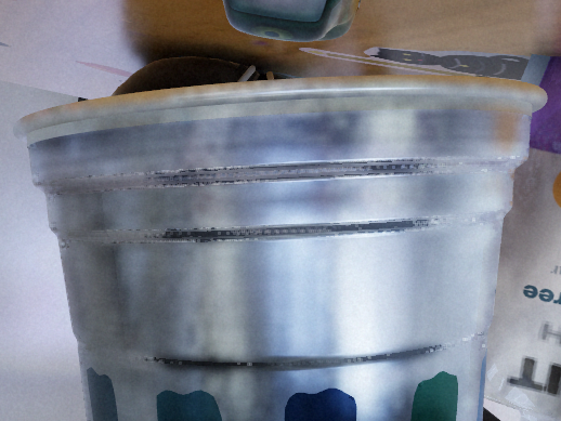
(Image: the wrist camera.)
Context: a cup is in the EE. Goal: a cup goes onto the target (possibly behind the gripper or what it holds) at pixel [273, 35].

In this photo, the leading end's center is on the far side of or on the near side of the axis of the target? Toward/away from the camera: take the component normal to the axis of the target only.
far side
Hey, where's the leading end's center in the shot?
(269, 115)
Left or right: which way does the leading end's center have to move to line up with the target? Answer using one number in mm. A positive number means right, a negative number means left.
-2
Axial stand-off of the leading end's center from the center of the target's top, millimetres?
14 mm
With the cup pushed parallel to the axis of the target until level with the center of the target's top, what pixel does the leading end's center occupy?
(284, 39)
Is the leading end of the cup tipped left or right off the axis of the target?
left
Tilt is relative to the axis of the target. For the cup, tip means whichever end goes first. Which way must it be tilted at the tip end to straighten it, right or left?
right
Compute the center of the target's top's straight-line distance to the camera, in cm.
14.8 cm
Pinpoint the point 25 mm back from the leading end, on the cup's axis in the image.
(272, 245)
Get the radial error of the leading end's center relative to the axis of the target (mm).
3
